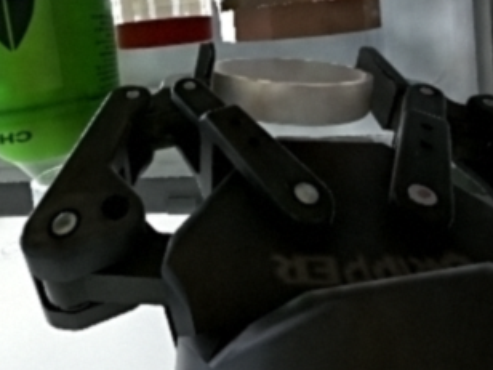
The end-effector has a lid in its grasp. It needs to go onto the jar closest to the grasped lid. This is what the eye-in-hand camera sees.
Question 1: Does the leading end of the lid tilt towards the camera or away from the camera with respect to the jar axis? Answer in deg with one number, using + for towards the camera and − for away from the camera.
1
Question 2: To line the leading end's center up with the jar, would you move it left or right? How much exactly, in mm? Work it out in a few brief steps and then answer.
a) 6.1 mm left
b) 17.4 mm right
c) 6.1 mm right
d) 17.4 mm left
Leading end at [287, 68], jar at [298, 33]
Gap along the axis ≈ 15.9 mm
Pushed straight on, it lands at [284, 34]
Its miss has a component of 13.7 px left
Scale that way ≈ 2.24 px/mm
Offset = 13.7 / 2.24 = 6.1 mm
Answer: c
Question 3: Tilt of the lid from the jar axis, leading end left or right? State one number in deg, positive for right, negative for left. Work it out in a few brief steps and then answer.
Leading end at [287, 68]
10 mm back along its center line: [286, 89]
If it were straight, that would be at [289, 89]
The difference has a component of 2.9 px left
At about 2.15 px/mm, that's 2.9 / 2.15 = 1.3 mm
Its rear end leans asin(1.3 / 10) = 7° that way, so its leading end points right
Answer: 7
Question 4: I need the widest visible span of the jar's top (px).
157 px
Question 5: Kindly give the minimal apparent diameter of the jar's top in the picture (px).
7 px
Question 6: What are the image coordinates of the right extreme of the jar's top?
[378, 26]
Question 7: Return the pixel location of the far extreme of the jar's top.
[296, 30]
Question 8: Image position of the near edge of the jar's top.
[300, 38]
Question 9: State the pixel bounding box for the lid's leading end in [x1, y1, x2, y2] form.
[208, 57, 373, 85]
